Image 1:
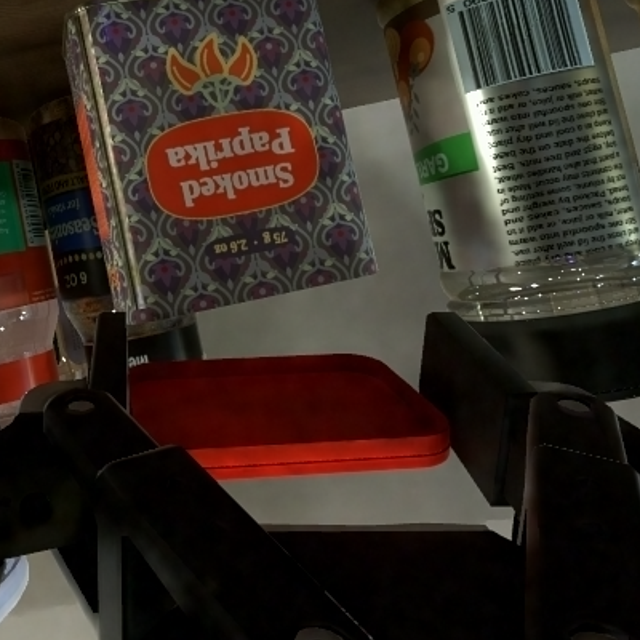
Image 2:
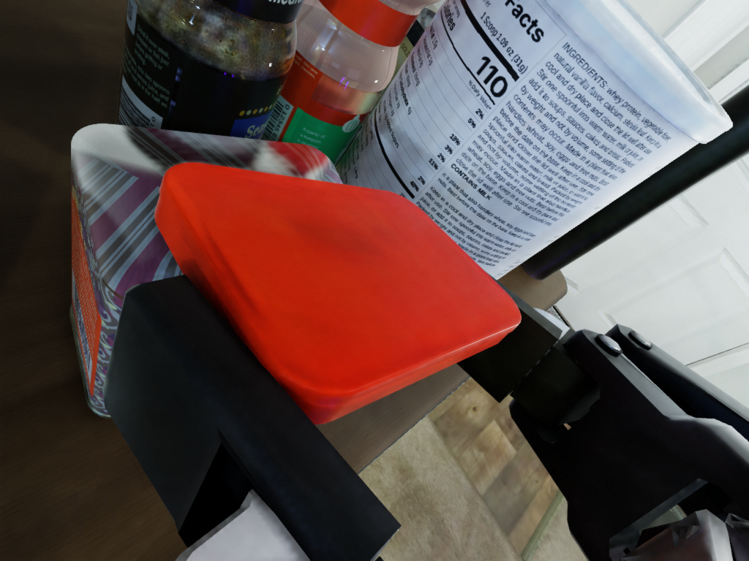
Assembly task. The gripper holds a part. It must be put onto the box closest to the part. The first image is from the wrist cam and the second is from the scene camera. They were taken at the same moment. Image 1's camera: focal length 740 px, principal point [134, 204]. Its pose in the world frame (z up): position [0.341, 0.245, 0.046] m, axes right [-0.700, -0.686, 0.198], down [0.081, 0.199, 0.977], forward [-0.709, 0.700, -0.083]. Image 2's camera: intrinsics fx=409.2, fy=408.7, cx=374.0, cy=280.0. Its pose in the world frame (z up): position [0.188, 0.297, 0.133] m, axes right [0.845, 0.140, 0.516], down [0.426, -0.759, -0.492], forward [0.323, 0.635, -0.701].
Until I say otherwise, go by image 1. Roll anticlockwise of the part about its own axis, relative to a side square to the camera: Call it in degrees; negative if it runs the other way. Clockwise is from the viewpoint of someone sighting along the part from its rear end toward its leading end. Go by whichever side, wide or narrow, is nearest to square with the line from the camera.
-16

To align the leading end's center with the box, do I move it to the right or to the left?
Left

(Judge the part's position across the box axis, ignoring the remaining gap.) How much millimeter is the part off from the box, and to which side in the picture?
3.0 mm to the right

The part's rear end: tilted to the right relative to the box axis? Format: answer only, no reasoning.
No

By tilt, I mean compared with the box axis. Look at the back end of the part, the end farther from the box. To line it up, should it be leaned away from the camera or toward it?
Toward it

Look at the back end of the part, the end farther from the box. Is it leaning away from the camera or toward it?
Away

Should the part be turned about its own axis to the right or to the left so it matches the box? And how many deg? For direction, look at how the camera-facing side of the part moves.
Right, 2°

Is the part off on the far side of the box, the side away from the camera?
No

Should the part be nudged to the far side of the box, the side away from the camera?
Yes

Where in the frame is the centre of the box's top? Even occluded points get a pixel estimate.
[239, 296]

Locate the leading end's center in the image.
[273, 393]

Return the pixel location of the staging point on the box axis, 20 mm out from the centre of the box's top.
[256, 372]

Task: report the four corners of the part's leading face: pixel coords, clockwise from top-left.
[121, 362], [373, 351], [466, 433], [138, 451]

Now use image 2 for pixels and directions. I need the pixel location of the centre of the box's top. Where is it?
[247, 206]

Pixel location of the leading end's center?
[359, 279]

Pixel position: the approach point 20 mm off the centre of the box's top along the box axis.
[276, 144]

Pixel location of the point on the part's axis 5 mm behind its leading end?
[373, 259]

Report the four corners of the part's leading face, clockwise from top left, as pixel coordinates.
[135, 192], [392, 213], [511, 338], [276, 447]

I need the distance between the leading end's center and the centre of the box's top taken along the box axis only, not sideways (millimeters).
19.7 mm

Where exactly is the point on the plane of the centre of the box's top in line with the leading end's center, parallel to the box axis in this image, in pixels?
[315, 323]

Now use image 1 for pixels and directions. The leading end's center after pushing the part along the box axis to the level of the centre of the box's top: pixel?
[254, 303]

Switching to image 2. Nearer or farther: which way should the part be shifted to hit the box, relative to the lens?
Farther

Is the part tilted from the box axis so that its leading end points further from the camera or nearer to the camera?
Nearer
